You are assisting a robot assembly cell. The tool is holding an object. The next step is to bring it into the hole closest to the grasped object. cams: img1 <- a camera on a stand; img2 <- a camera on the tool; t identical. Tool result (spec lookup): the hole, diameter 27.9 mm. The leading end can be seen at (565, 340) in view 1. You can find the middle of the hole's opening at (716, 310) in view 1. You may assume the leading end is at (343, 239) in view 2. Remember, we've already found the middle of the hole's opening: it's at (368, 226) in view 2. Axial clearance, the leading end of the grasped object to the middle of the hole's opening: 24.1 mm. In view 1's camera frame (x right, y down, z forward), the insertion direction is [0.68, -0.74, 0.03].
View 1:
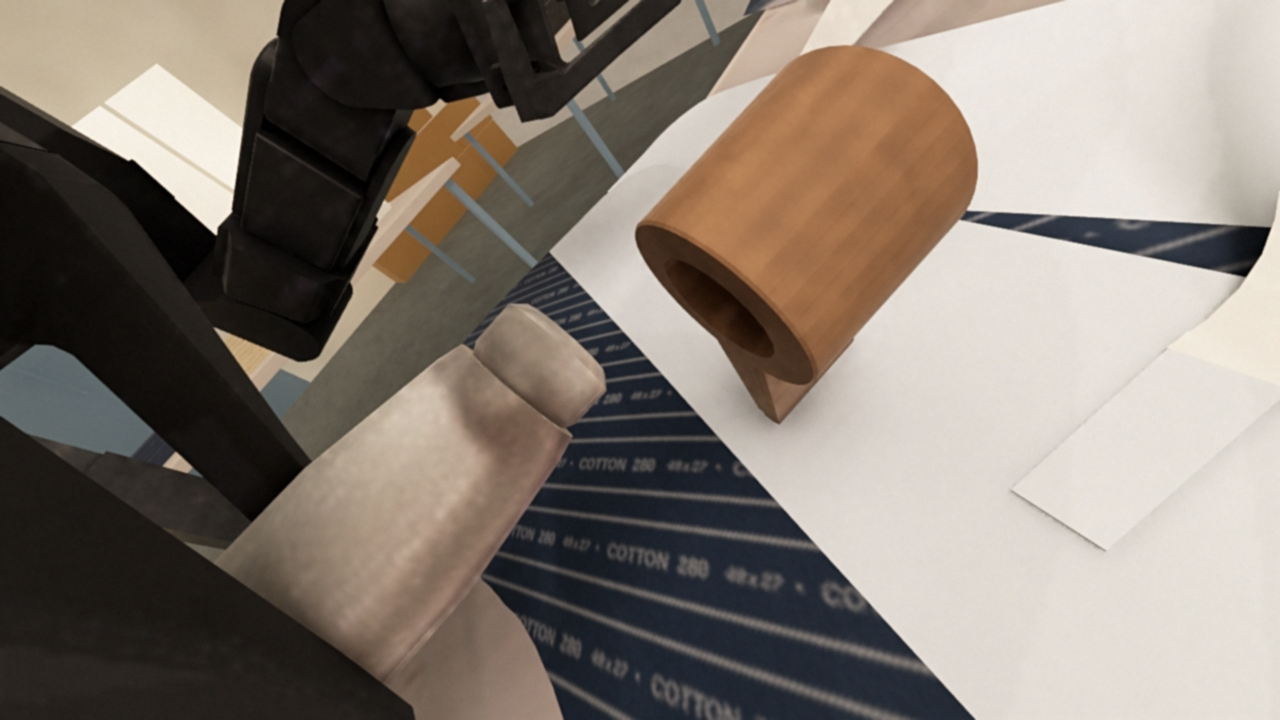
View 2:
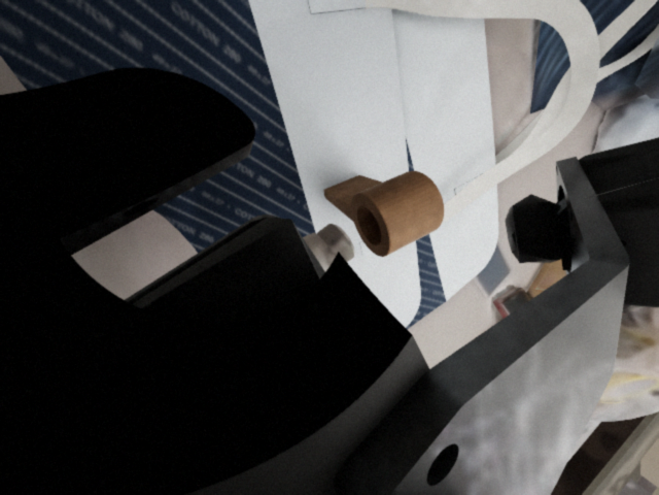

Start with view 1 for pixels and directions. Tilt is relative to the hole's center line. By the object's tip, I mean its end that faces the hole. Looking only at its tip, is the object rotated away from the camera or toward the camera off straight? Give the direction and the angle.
Away from the camera, 9.8°
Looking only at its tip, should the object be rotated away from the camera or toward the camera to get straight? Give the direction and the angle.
Toward the camera, 9.8°
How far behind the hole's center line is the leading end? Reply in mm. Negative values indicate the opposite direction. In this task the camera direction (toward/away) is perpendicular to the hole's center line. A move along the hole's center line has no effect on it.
-5
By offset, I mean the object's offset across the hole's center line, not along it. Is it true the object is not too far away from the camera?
Yes
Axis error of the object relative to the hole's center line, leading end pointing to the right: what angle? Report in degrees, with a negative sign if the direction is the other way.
-1.5
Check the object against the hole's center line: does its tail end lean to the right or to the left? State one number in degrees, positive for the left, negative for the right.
-1.5
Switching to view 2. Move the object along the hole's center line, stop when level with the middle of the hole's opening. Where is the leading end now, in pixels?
(380, 221)
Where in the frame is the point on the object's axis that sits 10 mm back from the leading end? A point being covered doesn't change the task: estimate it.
(329, 249)
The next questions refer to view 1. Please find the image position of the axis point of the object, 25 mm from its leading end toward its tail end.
(464, 450)
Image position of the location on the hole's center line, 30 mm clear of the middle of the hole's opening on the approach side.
(613, 422)
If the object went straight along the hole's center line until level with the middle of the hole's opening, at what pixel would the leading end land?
(656, 242)
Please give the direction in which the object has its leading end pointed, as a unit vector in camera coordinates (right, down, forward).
[0.64, -0.75, 0.20]
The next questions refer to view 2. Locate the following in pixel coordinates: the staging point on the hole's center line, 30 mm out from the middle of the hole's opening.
(327, 245)
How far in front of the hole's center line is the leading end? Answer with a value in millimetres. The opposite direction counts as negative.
18
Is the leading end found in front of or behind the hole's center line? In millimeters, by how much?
in front, 18 mm
